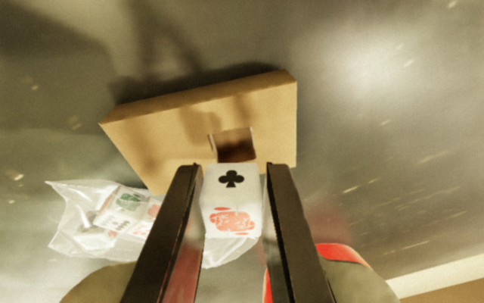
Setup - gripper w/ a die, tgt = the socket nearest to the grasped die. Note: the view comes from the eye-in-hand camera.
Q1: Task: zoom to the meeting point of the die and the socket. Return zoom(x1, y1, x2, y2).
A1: zoom(140, 110, 300, 270)
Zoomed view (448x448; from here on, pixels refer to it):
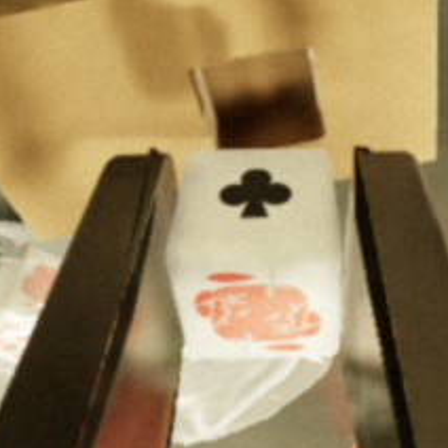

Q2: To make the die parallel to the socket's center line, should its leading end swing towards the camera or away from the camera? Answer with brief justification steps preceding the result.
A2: If it were straight, the die would be seen about 47° from end-on
It's seen about 43° from end-on
Its rear end leans 47 - 43 = 4° towards the camera, so its leading end points away from the camera
So: towards

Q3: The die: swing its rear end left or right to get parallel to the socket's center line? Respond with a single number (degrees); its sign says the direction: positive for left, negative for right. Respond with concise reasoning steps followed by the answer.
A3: Leading end at [262, 198]
10 mm back along its center line: [259, 264]
If it were straight, that would be at [270, 269]
The difference has a component of 10.5 px left
At about 9.65 px/mm, that's 10.5 / 9.65 = 1.1 mm
Its rear end leans asin(1.1 / 10) = 6° that way, so its leading end points right
So: -6

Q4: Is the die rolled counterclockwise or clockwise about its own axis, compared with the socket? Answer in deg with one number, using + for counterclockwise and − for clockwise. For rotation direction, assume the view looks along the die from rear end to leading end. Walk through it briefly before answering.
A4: Across its leading end, its midline runs from [196, 200] to [329, 196]
Matched to the socket, that would run from [198, 206] to [328, 189]
So it's rolled about 8° clockwise
So: -8

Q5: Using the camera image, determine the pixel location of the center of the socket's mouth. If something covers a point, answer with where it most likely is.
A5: [261, 105]

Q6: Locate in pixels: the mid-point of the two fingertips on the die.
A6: [263, 215]

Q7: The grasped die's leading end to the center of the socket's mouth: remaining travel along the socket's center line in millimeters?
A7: 17.7 mm

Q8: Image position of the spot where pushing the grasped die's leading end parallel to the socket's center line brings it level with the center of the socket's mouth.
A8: [253, 108]

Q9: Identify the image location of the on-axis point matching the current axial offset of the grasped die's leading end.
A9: [272, 195]
